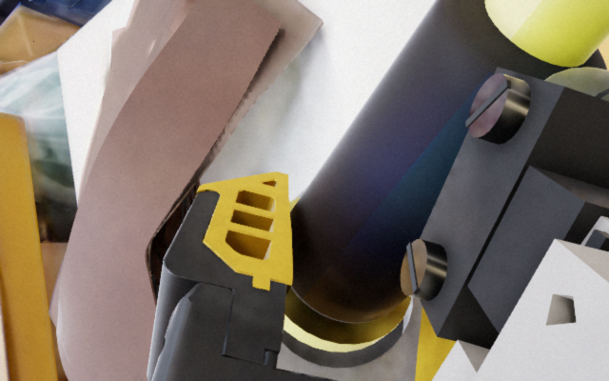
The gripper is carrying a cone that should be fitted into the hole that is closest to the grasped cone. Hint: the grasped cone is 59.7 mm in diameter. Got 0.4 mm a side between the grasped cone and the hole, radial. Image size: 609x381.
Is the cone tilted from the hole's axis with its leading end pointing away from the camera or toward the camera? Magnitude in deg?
Toward, 2.2°
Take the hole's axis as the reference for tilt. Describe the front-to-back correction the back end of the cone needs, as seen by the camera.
Leaning toward the camera
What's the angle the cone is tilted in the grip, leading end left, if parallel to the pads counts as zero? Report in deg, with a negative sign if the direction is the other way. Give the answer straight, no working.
0.6
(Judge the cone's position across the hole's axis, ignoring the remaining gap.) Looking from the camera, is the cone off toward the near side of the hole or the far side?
Far side
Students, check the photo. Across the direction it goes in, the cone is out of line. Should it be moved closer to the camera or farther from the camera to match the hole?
Closer
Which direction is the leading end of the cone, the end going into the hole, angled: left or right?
left
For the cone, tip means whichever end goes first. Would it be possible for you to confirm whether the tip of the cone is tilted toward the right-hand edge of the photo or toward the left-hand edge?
It is tilted toward the left-hand edge.
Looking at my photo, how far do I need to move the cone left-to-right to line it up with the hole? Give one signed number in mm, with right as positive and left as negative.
+2.4 mm
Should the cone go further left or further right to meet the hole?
right
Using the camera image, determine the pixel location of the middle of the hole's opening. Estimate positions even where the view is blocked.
(337, 290)
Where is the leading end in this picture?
(331, 271)
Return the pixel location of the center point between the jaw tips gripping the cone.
(364, 204)
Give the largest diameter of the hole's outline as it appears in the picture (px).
149 px
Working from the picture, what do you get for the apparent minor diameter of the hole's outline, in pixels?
142 px
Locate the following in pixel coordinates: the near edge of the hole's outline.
(337, 368)
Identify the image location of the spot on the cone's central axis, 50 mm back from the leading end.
(387, 204)
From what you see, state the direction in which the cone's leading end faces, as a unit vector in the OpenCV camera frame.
[-0.29, 0.54, 0.79]
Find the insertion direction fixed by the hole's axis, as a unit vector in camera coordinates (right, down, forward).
[0.05, 0.54, 0.84]
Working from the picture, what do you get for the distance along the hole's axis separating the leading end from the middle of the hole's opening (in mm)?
16.2 mm
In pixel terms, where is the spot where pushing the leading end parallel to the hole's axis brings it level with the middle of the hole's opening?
(331, 287)
